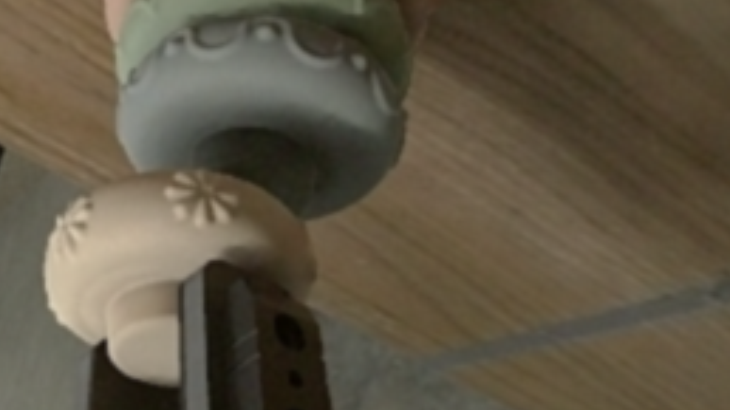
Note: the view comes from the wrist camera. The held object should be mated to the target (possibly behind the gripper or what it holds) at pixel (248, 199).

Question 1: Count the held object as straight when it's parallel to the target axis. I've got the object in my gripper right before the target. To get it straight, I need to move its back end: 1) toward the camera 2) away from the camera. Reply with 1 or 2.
2

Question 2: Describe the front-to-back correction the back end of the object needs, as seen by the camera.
Leaning away from the camera

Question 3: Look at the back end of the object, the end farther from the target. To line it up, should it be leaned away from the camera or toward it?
Away

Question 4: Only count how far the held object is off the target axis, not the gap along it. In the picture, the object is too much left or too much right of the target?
Too much left

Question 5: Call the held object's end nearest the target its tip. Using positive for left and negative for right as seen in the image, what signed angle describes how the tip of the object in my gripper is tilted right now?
9°

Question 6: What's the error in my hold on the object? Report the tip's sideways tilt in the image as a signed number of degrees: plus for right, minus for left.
-9°

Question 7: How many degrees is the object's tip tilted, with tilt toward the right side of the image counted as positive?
-9°
